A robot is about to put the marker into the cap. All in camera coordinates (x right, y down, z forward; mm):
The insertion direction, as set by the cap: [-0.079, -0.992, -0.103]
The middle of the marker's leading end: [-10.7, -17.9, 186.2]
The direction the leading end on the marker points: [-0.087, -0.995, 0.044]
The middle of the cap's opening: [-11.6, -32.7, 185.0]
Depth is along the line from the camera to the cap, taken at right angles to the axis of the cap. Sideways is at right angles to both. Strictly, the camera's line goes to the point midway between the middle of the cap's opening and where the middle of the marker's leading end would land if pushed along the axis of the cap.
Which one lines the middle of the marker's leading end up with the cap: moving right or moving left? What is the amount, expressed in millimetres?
0 mm

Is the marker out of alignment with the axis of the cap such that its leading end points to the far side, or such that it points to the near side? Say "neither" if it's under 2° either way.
far side

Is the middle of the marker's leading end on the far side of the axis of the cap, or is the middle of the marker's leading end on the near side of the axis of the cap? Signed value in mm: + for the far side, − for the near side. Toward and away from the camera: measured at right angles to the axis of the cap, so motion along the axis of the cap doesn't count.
0

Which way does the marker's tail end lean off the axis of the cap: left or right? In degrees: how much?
0°
